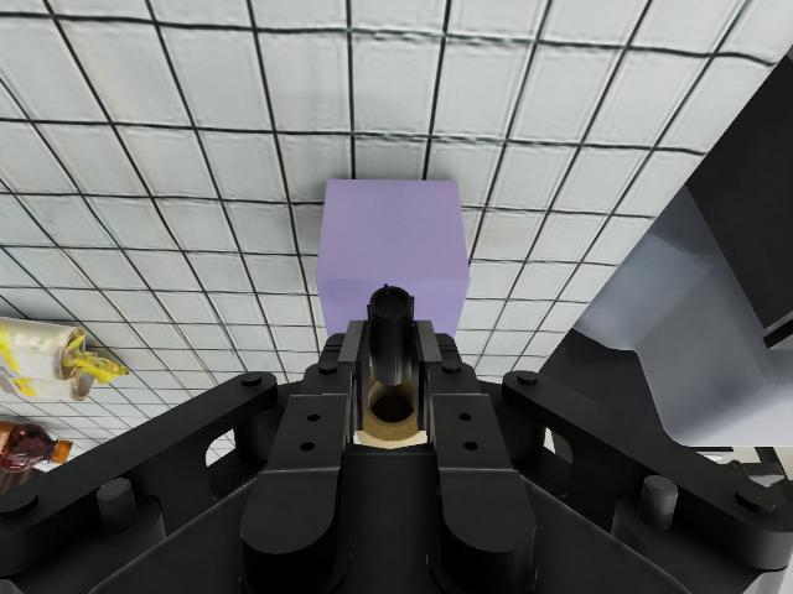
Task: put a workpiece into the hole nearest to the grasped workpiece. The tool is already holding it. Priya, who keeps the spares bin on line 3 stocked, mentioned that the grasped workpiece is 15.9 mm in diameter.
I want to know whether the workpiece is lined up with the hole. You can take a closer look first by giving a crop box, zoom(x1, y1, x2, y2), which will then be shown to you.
zoom(280, 240, 500, 460)
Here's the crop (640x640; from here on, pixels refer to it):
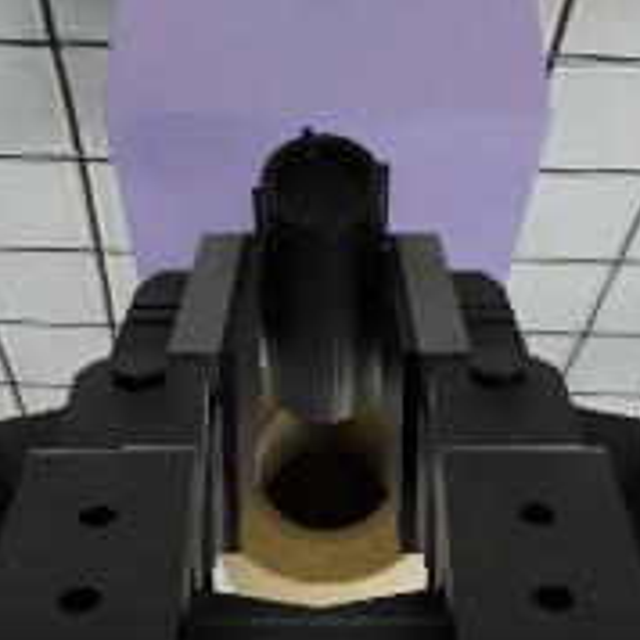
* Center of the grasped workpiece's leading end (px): (322,371)
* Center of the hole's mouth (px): (326,461)
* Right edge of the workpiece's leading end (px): (381,371)
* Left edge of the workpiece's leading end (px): (263,370)
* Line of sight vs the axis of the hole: 21°
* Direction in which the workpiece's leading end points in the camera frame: [-0.01, 0.63, 0.78]
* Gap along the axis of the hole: 2.5 cm
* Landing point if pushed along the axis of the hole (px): (322,442)
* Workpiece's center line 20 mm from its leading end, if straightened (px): (322,301)
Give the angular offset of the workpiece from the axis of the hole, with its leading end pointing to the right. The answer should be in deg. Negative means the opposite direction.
0
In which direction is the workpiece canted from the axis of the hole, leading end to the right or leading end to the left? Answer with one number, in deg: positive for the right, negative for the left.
0
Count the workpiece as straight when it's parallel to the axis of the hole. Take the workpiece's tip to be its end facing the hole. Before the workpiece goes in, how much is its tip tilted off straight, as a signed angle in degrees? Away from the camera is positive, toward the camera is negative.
-5°
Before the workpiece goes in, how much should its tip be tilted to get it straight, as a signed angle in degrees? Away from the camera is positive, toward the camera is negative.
+5°
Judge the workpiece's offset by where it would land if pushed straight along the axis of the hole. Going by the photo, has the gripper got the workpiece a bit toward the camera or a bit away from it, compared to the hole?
A bit away from the camera, 3 mm.
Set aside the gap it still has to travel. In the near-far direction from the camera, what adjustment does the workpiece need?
Move it nearer the camera.
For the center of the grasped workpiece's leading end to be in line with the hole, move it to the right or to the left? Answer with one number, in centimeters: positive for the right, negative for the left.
0.1
